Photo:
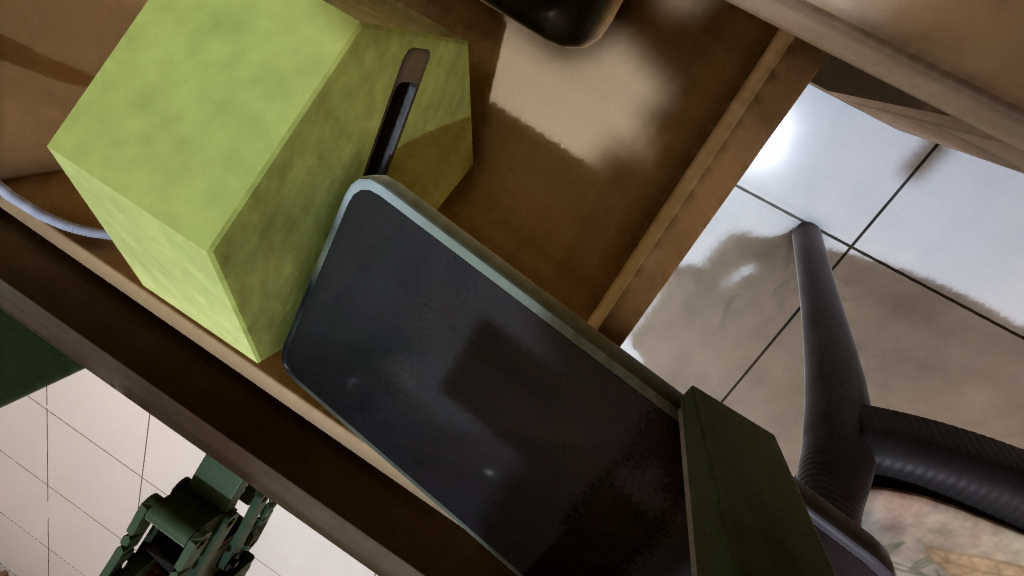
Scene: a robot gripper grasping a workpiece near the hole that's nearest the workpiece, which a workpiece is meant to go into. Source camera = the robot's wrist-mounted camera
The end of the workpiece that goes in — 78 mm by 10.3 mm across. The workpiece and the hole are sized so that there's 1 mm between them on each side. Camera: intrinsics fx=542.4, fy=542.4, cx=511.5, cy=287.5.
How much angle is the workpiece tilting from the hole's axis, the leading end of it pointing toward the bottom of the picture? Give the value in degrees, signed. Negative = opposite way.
-5

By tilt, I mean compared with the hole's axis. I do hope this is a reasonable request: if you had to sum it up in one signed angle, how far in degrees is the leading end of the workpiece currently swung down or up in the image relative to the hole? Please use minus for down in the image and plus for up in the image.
+5°

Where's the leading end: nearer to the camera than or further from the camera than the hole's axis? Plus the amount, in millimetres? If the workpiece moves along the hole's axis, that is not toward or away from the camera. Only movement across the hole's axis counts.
nearer, 4 mm

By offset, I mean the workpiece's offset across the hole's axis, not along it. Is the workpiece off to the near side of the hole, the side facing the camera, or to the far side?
near

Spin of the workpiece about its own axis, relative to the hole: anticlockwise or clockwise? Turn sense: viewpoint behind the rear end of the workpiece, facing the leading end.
clockwise

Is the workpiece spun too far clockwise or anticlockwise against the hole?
clockwise

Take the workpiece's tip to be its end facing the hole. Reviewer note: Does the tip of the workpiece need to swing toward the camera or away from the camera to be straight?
The tip needs to swing 3° toward the camera.

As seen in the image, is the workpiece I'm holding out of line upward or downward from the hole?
downward

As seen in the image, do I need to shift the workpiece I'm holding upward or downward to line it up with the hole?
upward

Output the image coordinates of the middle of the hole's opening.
(366, 200)

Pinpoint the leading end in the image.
(320, 270)

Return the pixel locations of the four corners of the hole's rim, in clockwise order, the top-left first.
(397, 82), (418, 82), (342, 290), (321, 302)

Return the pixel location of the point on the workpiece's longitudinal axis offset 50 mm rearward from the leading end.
(443, 369)

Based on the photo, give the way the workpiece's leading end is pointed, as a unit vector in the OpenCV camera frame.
[-0.79, -0.59, 0.17]

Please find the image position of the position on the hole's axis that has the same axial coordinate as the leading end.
(371, 203)

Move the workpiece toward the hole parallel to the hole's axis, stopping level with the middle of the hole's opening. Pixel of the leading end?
(314, 266)
